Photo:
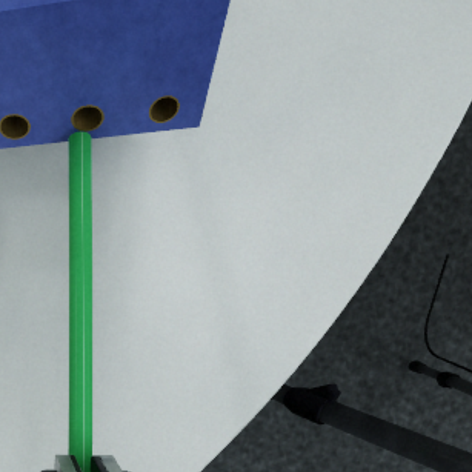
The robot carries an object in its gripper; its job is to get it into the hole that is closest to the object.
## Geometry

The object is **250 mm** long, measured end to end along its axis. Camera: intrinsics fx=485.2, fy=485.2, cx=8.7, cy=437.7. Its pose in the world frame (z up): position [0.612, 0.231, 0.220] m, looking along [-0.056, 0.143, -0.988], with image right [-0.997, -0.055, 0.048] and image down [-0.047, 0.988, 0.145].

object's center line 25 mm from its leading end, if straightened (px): (80, 193)

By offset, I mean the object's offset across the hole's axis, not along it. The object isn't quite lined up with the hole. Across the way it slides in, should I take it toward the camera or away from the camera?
toward

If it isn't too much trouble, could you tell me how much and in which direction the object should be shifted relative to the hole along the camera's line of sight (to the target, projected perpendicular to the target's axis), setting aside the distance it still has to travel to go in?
6.0 mm toward the camera

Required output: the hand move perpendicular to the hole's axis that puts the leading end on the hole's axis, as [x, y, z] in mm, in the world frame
[-1.5, -2.8, 5.9]
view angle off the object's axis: 52°
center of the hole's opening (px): (87, 118)

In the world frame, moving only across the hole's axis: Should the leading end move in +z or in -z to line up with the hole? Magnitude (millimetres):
5.9 mm +z
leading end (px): (79, 139)
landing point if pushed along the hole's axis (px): (79, 134)
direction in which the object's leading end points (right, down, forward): [0.02, -0.99, 0.11]

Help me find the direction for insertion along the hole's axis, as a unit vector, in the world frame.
[0.00, -0.91, -0.42]

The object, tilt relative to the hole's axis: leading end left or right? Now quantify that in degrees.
1° right

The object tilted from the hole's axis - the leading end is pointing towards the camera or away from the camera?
towards

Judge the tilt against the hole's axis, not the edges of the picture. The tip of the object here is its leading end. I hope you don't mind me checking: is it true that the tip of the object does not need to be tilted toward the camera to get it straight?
Yes
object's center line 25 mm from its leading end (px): (79, 201)
